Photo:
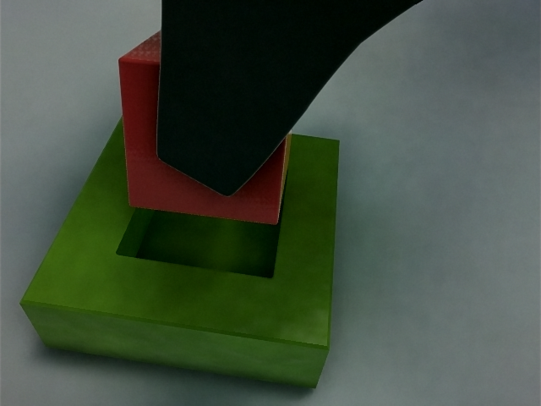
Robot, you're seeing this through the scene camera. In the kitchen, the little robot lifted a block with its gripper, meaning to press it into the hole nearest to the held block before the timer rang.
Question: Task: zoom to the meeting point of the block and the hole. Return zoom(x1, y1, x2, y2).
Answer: zoom(50, 80, 350, 380)
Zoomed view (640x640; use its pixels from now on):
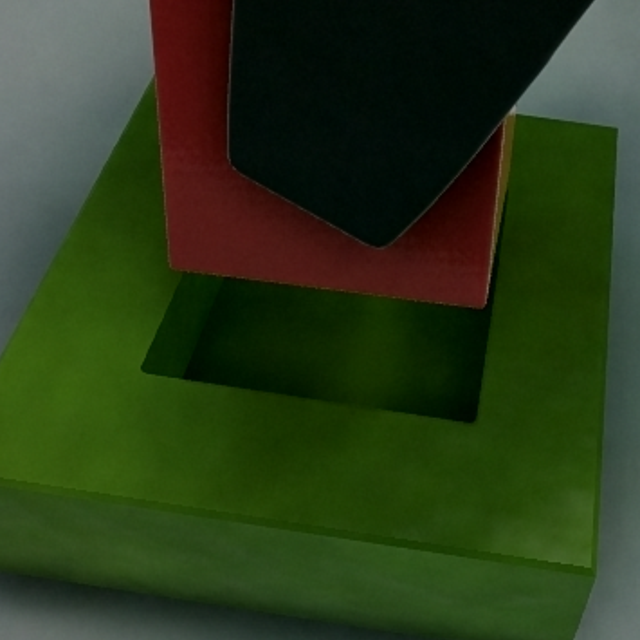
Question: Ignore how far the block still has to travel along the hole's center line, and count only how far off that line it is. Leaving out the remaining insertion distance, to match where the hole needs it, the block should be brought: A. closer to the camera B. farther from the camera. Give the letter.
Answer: A
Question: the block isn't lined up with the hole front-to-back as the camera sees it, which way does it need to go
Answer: forward, toward the camera
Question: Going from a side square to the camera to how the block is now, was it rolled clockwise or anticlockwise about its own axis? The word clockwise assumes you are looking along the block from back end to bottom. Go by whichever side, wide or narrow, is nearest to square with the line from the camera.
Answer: Clockwise
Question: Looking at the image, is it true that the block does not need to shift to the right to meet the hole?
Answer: Yes
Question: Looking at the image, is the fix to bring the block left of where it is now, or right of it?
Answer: The fix is to bring it left.
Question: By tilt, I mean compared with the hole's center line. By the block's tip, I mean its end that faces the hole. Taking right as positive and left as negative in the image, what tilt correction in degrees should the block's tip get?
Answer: 2°
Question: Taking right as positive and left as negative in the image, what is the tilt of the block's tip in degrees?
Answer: -2°
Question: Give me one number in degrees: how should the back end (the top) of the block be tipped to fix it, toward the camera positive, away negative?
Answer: +16°
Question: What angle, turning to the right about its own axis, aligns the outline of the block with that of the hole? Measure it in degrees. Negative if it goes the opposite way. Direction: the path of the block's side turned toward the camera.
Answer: 0
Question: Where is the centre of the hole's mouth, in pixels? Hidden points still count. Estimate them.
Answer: [341, 272]
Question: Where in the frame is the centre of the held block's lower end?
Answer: [358, 214]
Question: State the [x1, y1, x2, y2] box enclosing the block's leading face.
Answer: [168, 140, 510, 311]
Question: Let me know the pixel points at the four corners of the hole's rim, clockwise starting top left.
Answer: [234, 150], [510, 189], [475, 423], [138, 373]
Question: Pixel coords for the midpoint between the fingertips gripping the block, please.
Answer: [367, 116]
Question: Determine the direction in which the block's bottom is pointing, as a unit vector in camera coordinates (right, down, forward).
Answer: [-0.07, 0.85, 0.52]
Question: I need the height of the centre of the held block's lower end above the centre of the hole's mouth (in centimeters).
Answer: 1.0
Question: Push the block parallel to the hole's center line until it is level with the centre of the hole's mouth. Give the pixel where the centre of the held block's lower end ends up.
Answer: [359, 260]
